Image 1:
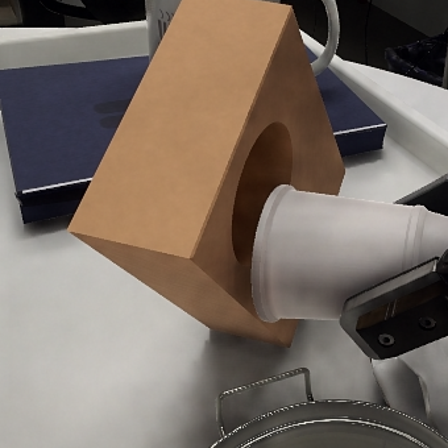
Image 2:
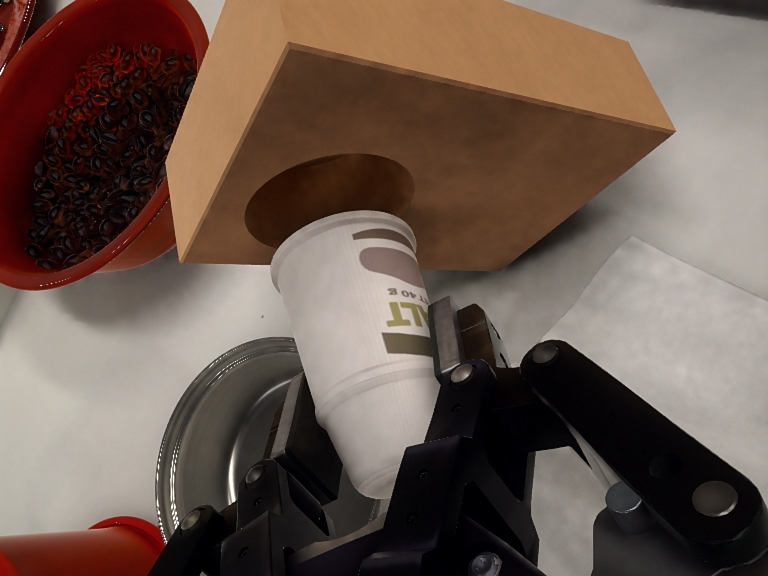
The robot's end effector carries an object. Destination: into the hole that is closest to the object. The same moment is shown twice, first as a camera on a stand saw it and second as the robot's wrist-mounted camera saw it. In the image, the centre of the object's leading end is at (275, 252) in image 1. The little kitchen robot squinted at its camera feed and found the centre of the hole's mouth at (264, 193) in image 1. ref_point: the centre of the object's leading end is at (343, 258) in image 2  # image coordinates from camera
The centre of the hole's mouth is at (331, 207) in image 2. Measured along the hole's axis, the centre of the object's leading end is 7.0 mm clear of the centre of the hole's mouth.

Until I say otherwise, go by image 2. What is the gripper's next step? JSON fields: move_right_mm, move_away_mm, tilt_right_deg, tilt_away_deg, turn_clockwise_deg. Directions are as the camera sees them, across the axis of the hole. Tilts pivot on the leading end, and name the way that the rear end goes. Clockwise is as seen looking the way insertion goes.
{"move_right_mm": 0.3, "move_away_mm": -18.9, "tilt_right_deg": -2, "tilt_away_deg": 7, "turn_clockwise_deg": 0}
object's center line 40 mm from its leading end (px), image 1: (391, 262)
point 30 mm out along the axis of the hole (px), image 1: (349, 211)
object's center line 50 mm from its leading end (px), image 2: (387, 405)
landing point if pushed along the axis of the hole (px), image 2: (338, 238)
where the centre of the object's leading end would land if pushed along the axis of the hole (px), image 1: (256, 247)
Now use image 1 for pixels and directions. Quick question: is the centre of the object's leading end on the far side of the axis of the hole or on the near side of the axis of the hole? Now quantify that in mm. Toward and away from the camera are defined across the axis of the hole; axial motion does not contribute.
far side, 5.0 mm
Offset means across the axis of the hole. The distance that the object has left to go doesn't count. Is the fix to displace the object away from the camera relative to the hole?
No
